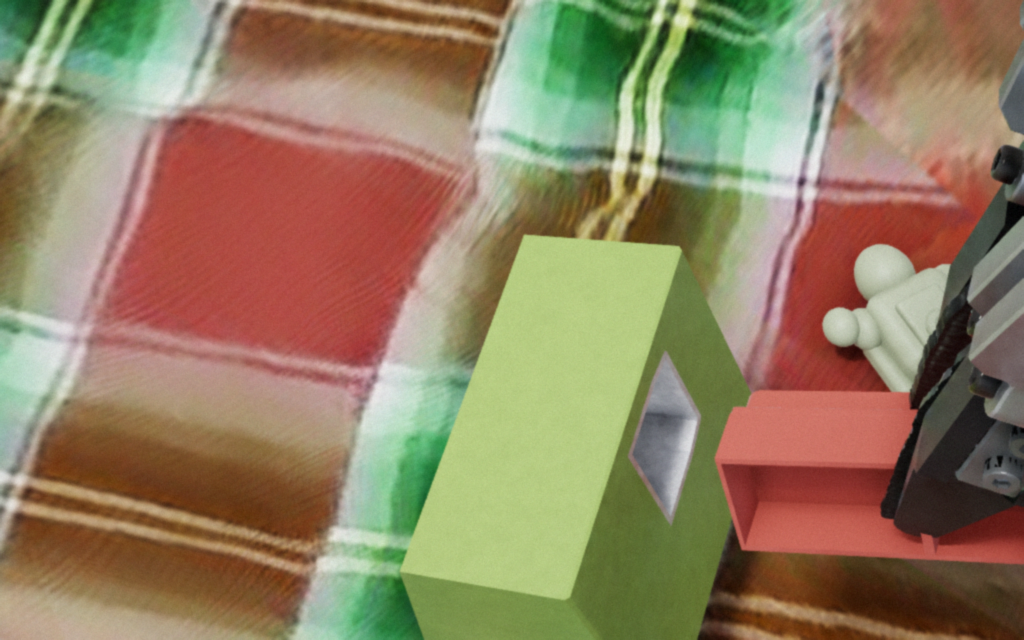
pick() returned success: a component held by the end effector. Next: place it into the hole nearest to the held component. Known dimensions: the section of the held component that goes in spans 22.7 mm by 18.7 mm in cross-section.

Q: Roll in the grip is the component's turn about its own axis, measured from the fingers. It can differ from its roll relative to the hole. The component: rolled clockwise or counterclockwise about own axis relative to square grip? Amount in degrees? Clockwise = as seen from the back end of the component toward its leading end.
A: clockwise, 11°
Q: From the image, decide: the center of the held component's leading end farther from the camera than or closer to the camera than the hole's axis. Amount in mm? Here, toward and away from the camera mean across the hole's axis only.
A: closer, 2.1 mm
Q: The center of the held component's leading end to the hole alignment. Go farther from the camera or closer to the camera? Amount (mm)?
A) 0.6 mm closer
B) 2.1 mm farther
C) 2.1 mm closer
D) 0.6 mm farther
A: B
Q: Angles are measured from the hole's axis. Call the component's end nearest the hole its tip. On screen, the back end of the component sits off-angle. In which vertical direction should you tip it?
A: Down
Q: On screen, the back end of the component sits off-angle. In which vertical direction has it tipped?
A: Up
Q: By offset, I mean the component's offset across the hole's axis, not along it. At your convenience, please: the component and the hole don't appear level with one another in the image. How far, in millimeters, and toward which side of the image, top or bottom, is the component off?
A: Toward the bottom, 3.6 mm
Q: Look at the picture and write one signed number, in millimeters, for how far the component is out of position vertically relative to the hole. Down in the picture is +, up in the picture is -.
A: +3.6 mm
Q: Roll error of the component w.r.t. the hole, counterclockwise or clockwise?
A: clockwise
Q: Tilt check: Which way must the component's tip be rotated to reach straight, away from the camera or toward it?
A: The tip must be rotated 2° away from the camera.
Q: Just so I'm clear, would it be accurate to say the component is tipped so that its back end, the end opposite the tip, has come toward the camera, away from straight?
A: No
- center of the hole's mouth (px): [667, 437]
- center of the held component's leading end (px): [740, 467]
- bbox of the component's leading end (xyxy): [715, 396, 761, 547]
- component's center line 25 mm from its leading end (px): [881, 471]
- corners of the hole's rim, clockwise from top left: [663, 355], [699, 421], [670, 516], [632, 454]
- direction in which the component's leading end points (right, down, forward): [-0.91, 0.00, 0.42]
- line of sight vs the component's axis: 72°
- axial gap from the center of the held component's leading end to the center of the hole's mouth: 15.3 mm
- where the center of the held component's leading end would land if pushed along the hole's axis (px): [660, 456]
